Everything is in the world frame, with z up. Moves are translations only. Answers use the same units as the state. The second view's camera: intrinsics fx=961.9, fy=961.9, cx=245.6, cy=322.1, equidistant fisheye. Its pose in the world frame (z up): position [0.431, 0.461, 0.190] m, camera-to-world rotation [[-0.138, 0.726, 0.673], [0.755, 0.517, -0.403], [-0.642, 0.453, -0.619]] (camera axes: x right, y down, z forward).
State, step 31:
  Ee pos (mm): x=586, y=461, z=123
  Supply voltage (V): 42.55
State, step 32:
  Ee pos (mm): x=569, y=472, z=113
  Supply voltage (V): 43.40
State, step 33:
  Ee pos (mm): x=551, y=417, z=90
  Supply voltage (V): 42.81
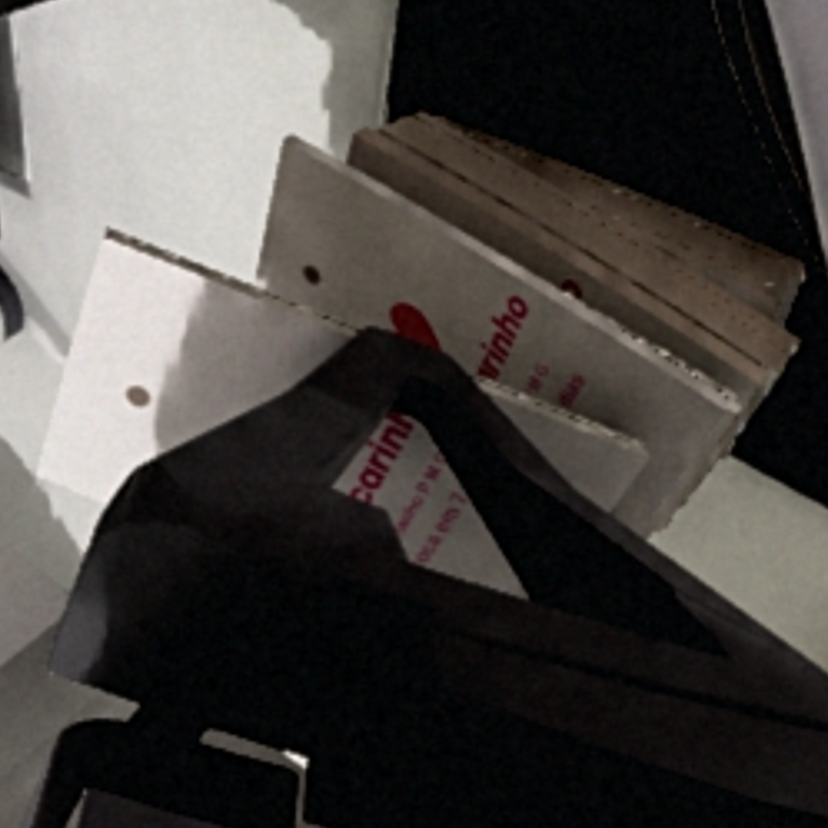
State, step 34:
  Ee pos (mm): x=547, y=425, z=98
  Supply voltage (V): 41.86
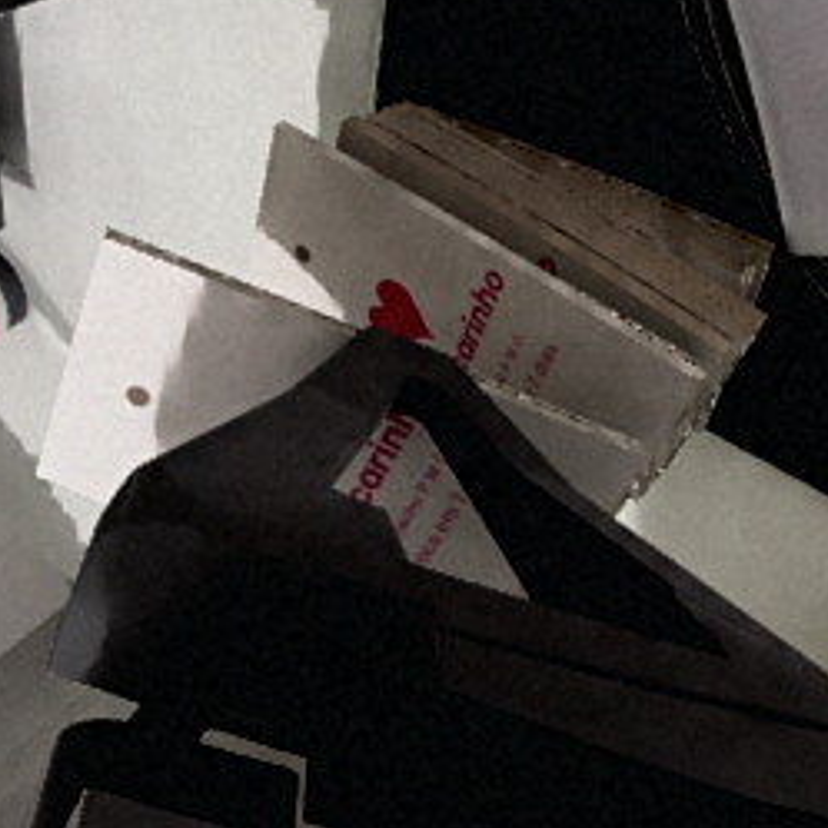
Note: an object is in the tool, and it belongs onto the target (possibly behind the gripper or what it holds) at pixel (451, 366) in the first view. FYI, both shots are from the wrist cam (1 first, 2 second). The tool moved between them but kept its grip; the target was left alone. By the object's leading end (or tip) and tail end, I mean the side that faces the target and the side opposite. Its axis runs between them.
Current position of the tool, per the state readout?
x=547, y=425, z=98
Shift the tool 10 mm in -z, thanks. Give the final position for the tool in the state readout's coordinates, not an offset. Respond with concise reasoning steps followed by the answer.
Now at x=547, y=425, z=98
Move by x=0, y=0, z=-10
x: 547 + 0 = 547
y: 425 + 0 = 425
z: 98 - 10 = 88
=> x=547, y=425, z=88
